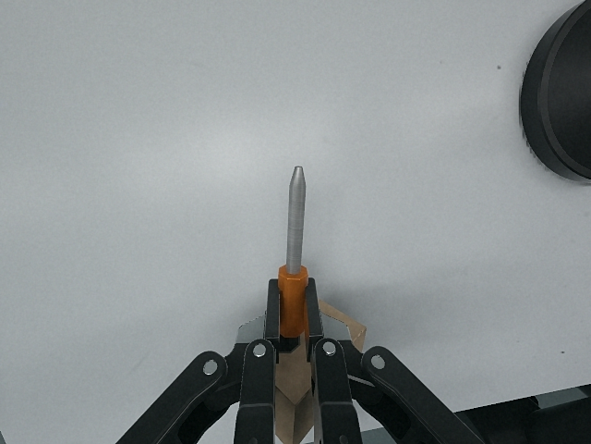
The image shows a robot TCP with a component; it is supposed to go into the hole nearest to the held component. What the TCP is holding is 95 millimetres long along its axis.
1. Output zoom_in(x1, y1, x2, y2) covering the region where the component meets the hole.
zoom_in(190, 220, 350, 380)
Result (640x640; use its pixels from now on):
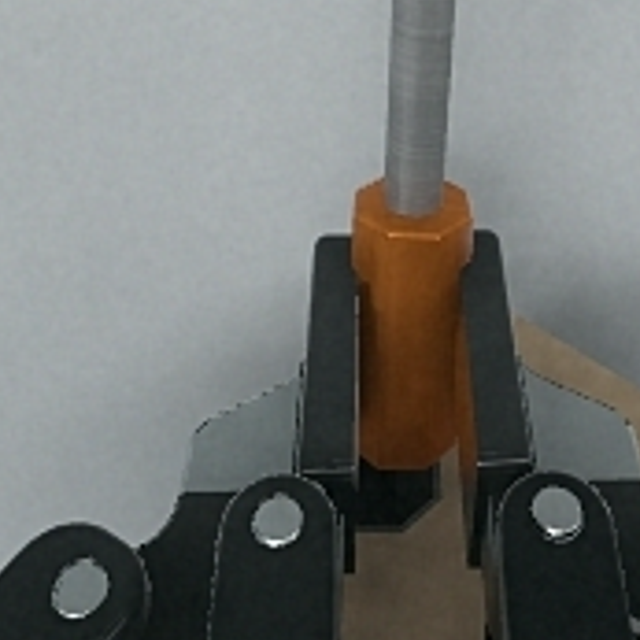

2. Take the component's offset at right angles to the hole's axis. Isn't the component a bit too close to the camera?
No

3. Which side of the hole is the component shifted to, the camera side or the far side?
The far side, 3.6 mm.

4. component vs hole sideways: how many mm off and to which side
3.6 mm, right

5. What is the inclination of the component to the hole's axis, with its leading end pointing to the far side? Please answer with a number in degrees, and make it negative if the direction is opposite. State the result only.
0

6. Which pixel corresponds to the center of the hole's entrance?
[374, 475]

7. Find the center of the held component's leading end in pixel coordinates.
[400, 432]

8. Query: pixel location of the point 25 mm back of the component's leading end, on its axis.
[408, 292]

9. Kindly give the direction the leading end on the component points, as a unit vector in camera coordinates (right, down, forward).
[-0.05, 0.93, 0.35]

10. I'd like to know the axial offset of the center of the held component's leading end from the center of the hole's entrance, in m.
0.0049 m

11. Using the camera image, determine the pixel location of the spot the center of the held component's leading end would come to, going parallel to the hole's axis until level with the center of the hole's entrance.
[399, 457]

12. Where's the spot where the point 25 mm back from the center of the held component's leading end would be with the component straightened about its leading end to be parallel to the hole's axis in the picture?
[408, 293]
